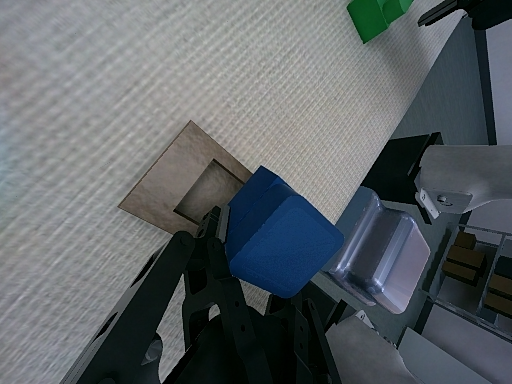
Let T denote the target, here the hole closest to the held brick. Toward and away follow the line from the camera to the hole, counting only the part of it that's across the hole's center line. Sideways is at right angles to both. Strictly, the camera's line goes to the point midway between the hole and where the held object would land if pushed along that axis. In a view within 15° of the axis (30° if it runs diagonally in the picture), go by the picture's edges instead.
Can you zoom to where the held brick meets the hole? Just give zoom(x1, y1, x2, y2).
zoom(140, 100, 370, 330)
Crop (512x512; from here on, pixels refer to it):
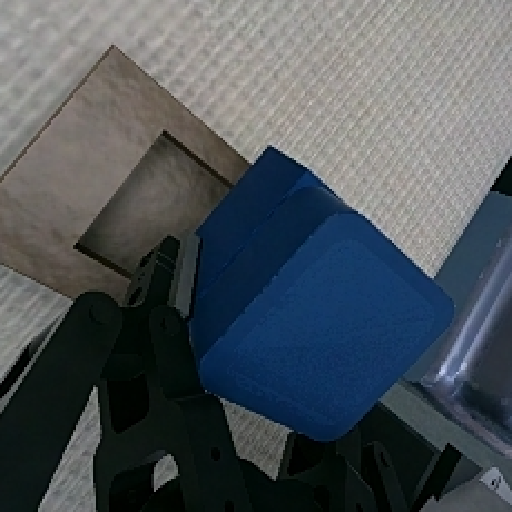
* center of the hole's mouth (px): [178, 226]
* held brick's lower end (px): [272, 248]
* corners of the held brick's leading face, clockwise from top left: [269, 144], [366, 232], [275, 333], [164, 267]
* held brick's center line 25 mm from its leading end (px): [294, 279]
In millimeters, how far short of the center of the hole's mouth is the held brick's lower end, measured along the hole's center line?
Can't tell exactly from this far: probably 22 to 40 mm. A closer look would settle it.
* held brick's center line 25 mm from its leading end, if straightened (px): [305, 264]
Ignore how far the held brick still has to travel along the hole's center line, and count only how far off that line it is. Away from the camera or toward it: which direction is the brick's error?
Away from the camera.
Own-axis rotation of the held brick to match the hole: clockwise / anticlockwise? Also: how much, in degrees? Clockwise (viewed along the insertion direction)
0°
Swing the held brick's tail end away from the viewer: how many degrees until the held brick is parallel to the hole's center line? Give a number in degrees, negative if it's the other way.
2
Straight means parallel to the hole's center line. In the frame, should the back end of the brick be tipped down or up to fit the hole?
up
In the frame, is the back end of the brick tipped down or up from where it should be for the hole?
down
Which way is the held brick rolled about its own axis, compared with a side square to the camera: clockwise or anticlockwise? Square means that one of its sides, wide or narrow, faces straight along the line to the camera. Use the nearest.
anticlockwise
